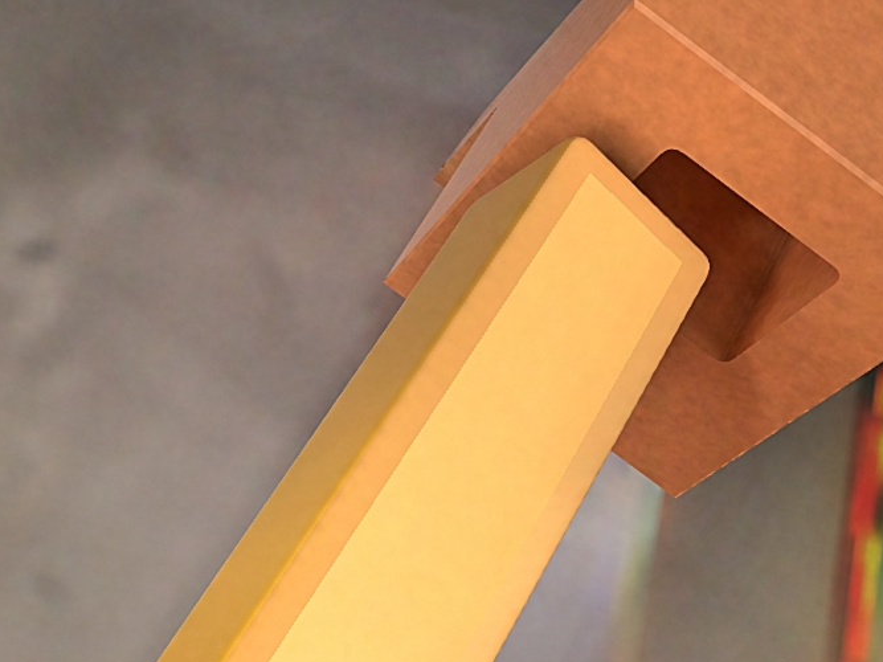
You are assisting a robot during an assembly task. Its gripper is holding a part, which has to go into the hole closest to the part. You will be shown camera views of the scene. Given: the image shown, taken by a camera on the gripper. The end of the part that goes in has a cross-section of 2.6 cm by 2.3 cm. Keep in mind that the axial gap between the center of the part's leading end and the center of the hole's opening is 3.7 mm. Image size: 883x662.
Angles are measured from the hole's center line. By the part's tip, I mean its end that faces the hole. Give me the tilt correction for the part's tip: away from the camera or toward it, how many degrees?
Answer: Away from the camera, 5°

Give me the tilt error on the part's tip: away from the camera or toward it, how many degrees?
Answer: Toward the camera, 5°
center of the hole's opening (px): (699, 260)
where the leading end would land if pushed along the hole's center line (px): (602, 208)

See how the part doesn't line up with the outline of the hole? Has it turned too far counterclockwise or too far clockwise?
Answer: clockwise

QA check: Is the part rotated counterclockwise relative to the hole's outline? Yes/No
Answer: No
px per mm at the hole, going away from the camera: 5.9

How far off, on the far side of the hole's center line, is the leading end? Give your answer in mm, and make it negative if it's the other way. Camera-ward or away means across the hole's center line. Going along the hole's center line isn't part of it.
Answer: -0.8

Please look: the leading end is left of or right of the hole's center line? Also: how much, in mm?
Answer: left, 14.0 mm

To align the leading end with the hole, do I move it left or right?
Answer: right

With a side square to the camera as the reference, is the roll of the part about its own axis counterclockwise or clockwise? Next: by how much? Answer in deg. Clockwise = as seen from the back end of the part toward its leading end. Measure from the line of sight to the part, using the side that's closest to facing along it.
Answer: clockwise, 20°

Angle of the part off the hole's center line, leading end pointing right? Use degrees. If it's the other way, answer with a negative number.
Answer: 1

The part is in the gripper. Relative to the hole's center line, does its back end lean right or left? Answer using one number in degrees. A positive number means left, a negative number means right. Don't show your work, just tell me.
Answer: 1
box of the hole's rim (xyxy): [564, 143, 846, 366]
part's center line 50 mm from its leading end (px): (413, 516)
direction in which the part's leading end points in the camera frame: [0.53, -0.77, 0.37]
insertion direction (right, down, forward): [0.50, -0.74, 0.45]
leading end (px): (591, 227)
